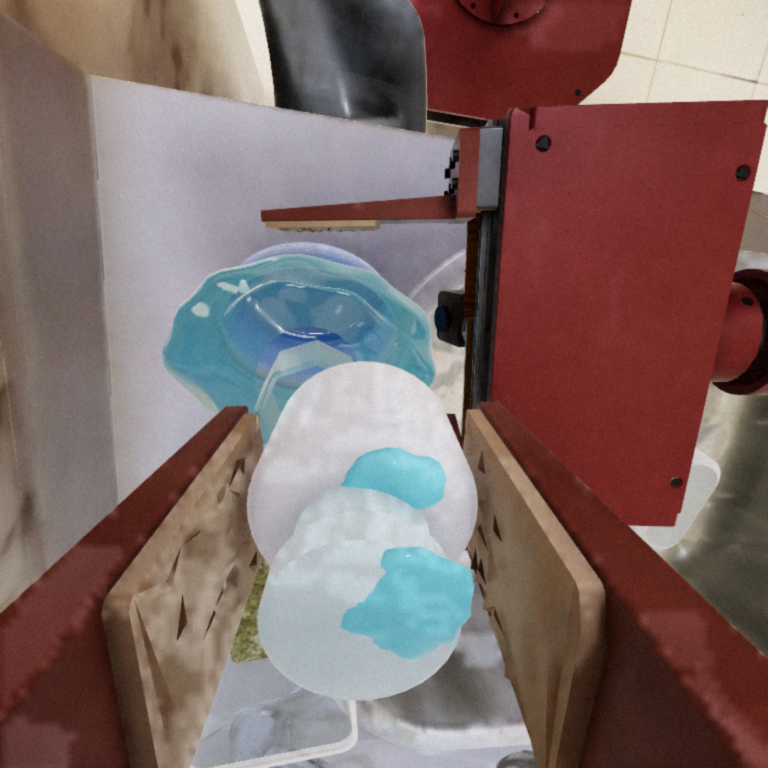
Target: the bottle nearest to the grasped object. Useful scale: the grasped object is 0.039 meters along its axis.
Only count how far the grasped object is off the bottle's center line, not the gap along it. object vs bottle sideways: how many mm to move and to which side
9.0 mm, left

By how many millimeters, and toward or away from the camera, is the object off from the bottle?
1.1 mm toward the camera.

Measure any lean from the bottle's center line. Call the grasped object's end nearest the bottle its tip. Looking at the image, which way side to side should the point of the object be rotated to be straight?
Left

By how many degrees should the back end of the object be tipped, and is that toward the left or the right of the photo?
7°, toward the right.
